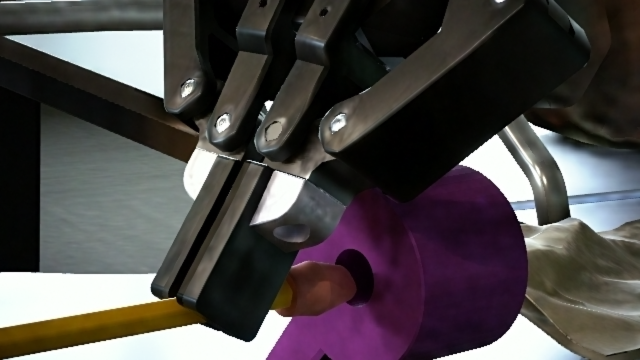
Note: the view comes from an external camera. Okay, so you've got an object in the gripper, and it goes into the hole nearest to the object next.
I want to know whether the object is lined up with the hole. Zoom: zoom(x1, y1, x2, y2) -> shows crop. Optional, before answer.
zoom(260, 220, 400, 360)
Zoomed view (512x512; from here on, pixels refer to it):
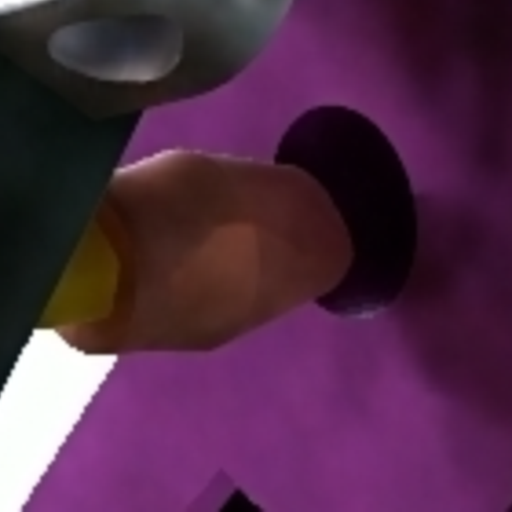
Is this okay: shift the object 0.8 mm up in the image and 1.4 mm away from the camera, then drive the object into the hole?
Yes. It's already straight, so go ahead.
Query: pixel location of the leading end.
x=329, y=225
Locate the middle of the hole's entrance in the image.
x=342, y=211
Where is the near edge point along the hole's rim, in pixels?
x=413, y=197
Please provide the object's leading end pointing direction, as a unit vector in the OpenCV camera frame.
[0.74, -0.10, 0.66]
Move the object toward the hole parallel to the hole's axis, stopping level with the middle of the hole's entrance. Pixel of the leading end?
x=358, y=219
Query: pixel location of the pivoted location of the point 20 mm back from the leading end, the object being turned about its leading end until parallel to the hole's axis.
x=107, y=271
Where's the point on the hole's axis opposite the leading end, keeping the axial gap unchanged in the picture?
x=313, y=217
